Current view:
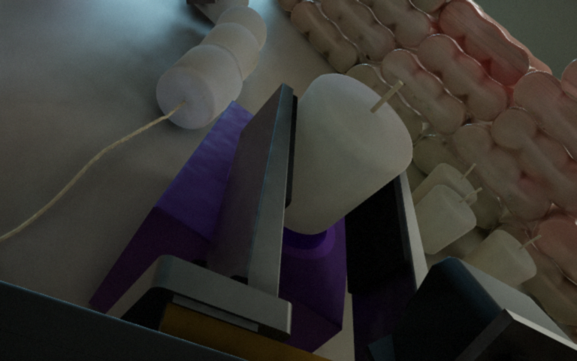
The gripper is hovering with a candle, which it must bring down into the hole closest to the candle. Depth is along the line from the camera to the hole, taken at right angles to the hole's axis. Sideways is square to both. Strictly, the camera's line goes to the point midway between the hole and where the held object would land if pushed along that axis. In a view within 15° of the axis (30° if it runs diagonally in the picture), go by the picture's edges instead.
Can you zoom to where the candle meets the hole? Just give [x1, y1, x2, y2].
[170, 40, 480, 350]
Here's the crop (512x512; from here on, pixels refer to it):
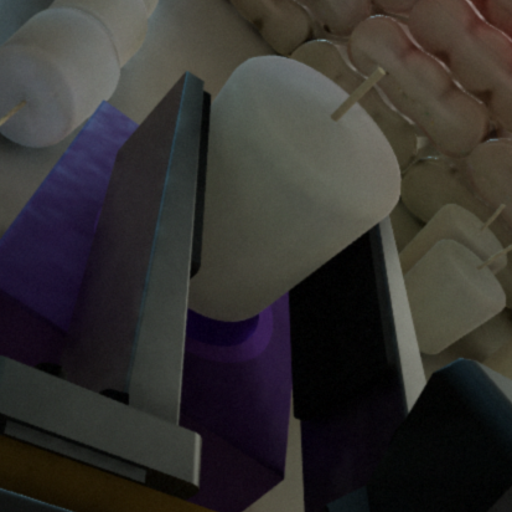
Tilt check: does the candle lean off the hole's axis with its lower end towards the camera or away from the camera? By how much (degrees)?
8° away
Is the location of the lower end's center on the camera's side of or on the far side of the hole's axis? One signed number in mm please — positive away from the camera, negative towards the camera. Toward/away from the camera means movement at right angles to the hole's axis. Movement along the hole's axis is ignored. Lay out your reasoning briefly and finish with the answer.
Lower end at [202, 257], hole at [188, 271]
Gap along the axis ≈ 4.1 mm
Pushed straight in, it lands at [191, 268]
Its miss has a component of 4.7 px away from the camera
Scale that way ≈ 2.48 px/mm
Offset = 4.7 / 2.48 = 1.9 mm
Final answer: 1.9
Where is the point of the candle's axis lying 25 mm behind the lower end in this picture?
[270, 185]
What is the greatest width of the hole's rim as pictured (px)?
180
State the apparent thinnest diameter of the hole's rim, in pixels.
98
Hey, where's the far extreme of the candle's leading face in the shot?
[233, 223]
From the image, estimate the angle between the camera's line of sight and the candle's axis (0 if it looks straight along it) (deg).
51
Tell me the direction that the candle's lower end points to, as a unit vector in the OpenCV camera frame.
[-0.53, 0.58, 0.62]
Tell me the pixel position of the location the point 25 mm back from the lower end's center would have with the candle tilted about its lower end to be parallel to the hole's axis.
[274, 177]
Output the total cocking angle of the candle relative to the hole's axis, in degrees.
8
